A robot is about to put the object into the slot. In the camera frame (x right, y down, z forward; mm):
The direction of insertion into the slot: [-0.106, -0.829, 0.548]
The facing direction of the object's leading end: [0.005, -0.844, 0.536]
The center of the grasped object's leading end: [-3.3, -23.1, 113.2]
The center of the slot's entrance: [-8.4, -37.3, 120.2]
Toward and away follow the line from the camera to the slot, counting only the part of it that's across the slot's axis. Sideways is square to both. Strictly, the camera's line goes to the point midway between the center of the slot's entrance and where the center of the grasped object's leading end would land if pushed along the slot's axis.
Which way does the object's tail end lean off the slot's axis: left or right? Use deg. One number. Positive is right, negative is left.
-6
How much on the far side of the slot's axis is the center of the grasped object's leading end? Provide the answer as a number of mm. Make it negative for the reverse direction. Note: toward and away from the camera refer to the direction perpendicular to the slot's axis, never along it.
2.2
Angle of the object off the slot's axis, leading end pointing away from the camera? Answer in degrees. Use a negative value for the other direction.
-1
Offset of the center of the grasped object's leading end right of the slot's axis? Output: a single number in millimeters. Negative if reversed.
3.4
